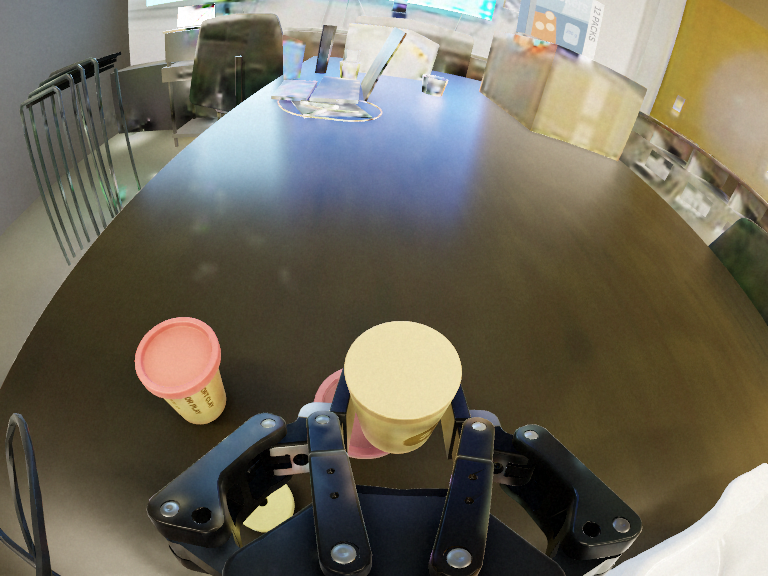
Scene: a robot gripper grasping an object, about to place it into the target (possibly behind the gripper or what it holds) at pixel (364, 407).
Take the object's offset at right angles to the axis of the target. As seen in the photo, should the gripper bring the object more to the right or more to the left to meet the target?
It should bring it more to the left.

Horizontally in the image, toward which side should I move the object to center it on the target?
The left.

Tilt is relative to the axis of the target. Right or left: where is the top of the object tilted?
left

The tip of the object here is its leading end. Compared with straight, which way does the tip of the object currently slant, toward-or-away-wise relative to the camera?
Away from the camera

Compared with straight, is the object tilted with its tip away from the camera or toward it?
It's tilted with its tip away from the camera.

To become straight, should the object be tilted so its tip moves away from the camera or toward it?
It should be tilted so its tip moves toward the camera.

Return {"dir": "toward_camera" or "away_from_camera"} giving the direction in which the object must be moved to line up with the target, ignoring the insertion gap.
{"dir": "away_from_camera"}
